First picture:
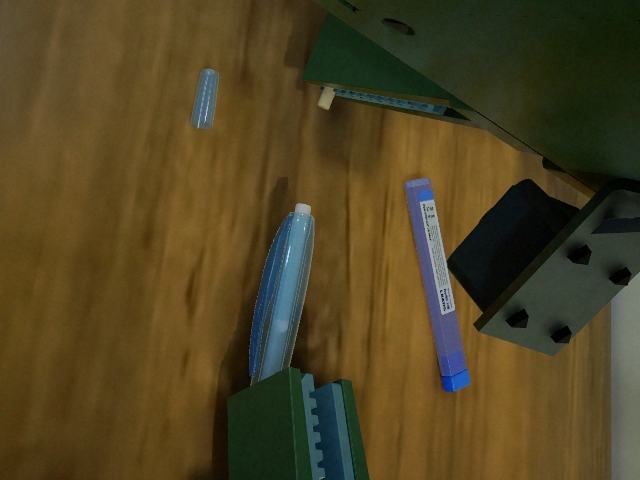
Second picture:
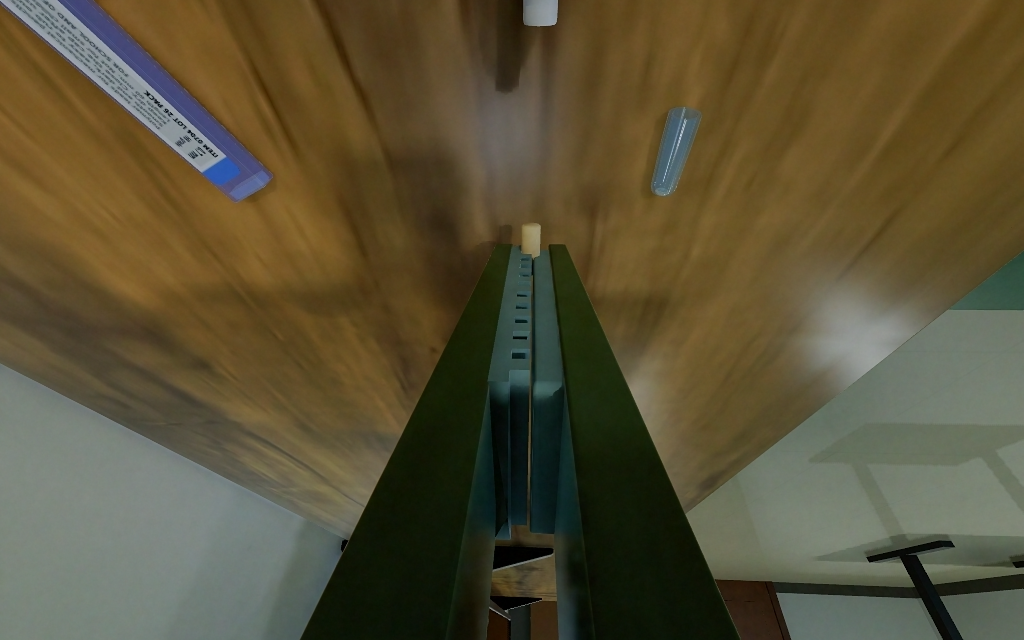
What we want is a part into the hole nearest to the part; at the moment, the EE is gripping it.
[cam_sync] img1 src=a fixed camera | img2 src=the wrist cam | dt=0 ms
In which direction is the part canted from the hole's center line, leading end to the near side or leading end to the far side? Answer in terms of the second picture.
far side
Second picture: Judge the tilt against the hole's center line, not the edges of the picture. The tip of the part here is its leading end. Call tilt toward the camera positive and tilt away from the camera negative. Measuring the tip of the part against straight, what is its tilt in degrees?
-18°
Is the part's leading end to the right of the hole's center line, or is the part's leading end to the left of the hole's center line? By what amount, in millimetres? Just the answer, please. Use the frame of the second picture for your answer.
0.8 mm left
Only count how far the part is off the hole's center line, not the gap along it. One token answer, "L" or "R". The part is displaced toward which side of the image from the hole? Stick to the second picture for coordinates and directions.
L
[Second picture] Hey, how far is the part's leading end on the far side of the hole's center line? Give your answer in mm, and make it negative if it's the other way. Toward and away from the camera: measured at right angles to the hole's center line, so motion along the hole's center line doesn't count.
0.8
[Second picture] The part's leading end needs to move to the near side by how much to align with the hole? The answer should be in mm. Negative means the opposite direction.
0.8
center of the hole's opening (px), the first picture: x=303, y=205
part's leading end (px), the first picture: x=322, y=107
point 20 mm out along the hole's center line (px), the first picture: x=316, y=137
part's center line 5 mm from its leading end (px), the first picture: x=329, y=91
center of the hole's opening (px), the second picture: x=540, y=23
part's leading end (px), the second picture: x=531, y=224
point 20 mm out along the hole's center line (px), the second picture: x=536, y=175
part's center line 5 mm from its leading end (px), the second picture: x=530, y=250
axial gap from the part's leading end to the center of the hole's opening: 29.7 mm
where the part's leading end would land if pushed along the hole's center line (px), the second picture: x=533, y=22
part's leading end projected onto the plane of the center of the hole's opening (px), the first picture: x=303, y=206
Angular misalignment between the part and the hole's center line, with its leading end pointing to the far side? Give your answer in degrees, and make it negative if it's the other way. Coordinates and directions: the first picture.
14
